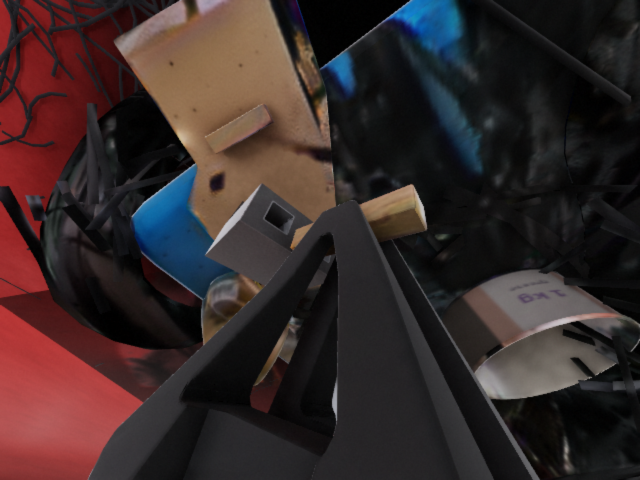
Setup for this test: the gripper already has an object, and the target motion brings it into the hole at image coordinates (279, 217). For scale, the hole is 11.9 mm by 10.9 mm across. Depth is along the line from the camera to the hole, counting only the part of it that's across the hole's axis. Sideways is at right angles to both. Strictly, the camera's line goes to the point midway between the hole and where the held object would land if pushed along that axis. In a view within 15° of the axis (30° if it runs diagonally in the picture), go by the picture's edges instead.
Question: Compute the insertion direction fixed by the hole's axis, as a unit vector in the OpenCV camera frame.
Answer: [-0.65, 0.33, 0.68]
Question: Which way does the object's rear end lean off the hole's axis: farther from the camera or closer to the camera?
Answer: Farther
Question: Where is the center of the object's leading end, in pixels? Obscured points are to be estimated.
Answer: [301, 245]
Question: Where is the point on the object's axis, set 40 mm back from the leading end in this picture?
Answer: [392, 215]
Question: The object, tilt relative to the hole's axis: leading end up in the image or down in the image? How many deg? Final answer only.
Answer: Up, 8 deg
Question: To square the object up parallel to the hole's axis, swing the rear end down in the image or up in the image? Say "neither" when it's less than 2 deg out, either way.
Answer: Up
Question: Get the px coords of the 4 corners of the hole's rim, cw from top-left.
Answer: [273, 201], [293, 216], [286, 234], [264, 218]
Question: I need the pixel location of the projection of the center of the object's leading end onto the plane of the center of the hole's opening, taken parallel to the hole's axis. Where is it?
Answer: [293, 249]
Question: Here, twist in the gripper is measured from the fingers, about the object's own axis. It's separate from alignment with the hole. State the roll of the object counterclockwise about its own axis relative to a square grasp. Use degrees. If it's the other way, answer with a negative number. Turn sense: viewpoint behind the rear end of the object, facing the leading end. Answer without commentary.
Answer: -2
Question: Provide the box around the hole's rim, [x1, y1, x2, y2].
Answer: [264, 201, 293, 234]
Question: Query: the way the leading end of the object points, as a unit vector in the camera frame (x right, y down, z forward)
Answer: [-0.78, 0.25, 0.58]
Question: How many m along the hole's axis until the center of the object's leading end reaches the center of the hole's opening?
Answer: 0.006 m
